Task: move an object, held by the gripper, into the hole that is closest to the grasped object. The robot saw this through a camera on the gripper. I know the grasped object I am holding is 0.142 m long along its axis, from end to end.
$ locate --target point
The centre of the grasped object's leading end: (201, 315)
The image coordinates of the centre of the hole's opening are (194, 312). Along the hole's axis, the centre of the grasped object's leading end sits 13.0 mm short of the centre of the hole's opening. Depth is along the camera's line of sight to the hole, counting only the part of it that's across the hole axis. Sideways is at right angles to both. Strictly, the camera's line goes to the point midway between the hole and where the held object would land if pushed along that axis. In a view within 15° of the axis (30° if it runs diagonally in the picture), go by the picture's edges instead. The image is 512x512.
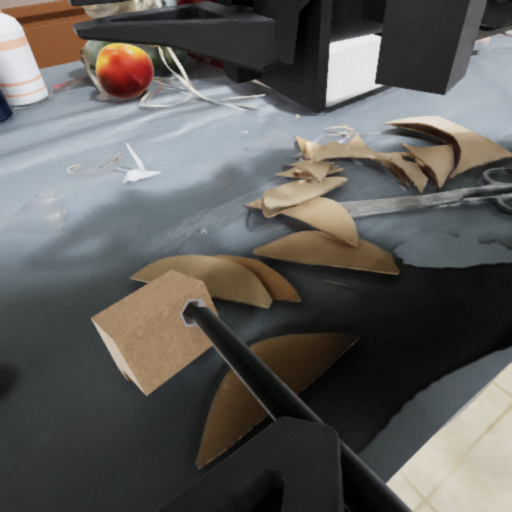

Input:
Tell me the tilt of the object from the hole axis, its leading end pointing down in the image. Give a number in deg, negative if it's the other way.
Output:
-9
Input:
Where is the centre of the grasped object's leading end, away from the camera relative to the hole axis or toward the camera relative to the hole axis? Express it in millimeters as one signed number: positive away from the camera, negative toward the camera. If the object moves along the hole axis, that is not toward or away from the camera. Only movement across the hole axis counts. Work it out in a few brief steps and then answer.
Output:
Leading end at (201, 315), hole at (194, 312)
Gap along the axis ≈ 13.0 mm
Pushed straight in, it lands at (186, 307)
Its miss has a component of 9.0 px toward the camera
Scale that way ≈ 1.86 px/mm
Offset = 9.0 / 1.86 = 4.8 mm
Final answer: -4.8
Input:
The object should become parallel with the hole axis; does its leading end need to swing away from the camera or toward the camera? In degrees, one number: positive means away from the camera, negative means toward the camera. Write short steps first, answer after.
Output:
Leading end at (201, 315)
50 mm back along its center line: (253, 372)
If it were straight, that would be at (278, 355)
The difference has a component of 13.2 px toward the camera
At about 2.22 px/mm, that's 13.2 / 2.22 = 5.9 mm
Its tail end leans asin(5.9 / 50) = 7° that way, so its leading end points away from the camera
Final answer: -7
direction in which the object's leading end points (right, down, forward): [-0.45, -0.22, 0.87]
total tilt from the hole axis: 12°
